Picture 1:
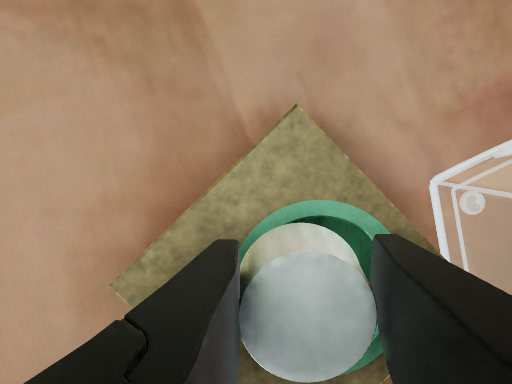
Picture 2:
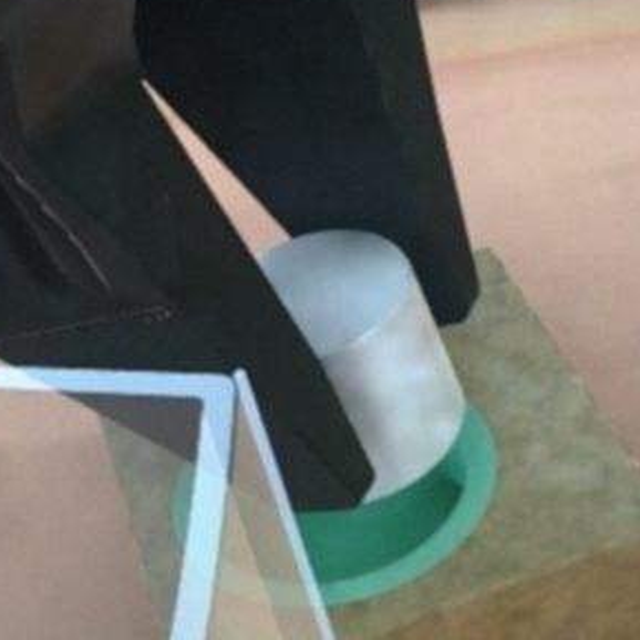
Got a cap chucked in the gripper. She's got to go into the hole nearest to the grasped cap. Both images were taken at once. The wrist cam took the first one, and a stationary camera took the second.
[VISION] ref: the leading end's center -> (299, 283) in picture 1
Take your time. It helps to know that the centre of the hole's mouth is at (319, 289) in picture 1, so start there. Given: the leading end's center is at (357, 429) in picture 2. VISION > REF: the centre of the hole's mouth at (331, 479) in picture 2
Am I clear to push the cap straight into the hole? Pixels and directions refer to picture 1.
Not yet. Tilt the cap's rear end 5° toward the top of the picture, pivoting on its leading end. Shift the cap 4.1 mm to the right and 2.1 mm toward the bottom of the picture. Then guide it straight in.
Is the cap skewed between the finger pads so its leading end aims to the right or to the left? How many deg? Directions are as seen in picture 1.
0°
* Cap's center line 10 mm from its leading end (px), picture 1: (303, 301)
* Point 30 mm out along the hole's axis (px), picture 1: (340, 337)
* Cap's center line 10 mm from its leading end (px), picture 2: (328, 356)
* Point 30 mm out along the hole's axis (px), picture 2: (259, 255)
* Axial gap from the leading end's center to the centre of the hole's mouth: 3.9 mm
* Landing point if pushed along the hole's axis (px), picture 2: (365, 456)
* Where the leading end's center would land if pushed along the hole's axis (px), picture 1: (298, 278)
